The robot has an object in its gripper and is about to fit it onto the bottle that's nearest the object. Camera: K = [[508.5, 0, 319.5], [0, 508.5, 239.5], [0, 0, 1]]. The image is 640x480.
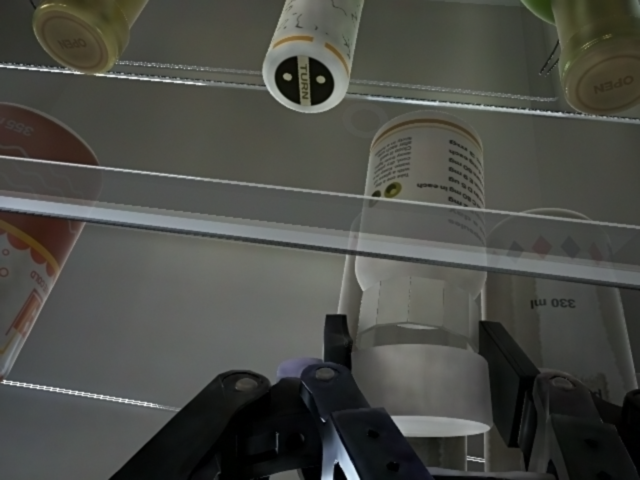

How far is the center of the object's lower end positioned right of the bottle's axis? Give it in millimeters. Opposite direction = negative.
0

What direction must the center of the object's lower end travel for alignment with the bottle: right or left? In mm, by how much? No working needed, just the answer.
0 mm

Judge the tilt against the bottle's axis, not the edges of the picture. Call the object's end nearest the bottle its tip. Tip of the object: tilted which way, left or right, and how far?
6° to the left

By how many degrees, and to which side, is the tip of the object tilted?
6° to the left

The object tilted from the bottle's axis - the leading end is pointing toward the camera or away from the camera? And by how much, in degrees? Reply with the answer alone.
6° toward

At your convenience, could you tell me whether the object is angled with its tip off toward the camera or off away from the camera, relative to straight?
Toward

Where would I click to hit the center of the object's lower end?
[412, 364]

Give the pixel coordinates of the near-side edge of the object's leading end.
[414, 343]

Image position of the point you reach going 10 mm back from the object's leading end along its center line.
[414, 397]

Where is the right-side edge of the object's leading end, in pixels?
[487, 365]

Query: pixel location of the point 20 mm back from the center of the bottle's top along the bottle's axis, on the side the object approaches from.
[411, 413]

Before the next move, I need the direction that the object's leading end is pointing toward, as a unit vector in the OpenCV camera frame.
[0.05, -0.88, 0.46]

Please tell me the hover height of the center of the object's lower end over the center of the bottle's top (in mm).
5

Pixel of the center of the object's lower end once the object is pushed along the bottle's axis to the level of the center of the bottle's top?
[413, 348]

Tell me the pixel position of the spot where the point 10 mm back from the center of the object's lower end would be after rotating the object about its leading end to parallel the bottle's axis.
[410, 396]
